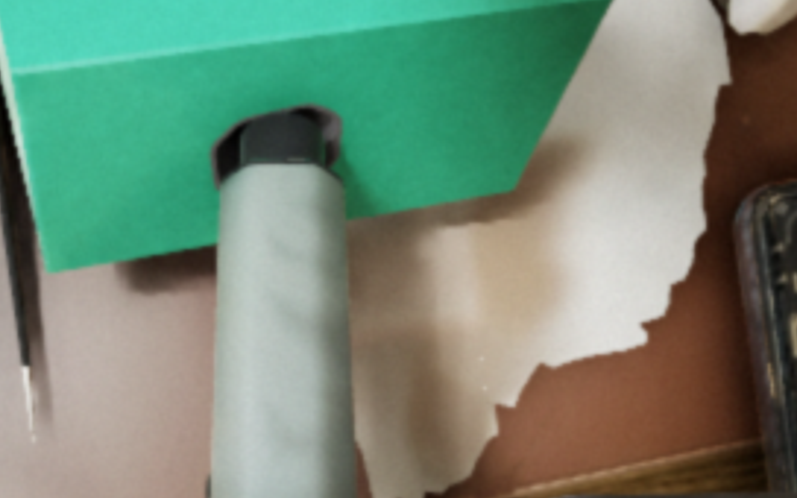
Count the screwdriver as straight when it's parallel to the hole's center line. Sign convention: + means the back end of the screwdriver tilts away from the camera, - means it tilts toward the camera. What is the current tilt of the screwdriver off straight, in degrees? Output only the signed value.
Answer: -9

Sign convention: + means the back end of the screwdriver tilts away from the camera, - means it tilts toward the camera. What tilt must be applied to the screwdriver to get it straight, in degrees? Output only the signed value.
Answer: +9

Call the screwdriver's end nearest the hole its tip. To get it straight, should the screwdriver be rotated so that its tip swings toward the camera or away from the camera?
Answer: Toward the camera

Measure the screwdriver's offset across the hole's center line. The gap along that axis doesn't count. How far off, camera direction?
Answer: 5.5 mm too close to the camera.

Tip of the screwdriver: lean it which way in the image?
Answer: Left

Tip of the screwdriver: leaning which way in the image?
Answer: Right

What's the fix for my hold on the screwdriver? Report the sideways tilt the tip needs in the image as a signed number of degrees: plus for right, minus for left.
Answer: -14°

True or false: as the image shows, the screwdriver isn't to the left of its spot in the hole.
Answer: True

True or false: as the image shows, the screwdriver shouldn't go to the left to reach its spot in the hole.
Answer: False

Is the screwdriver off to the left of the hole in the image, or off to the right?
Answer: It's off to the right.
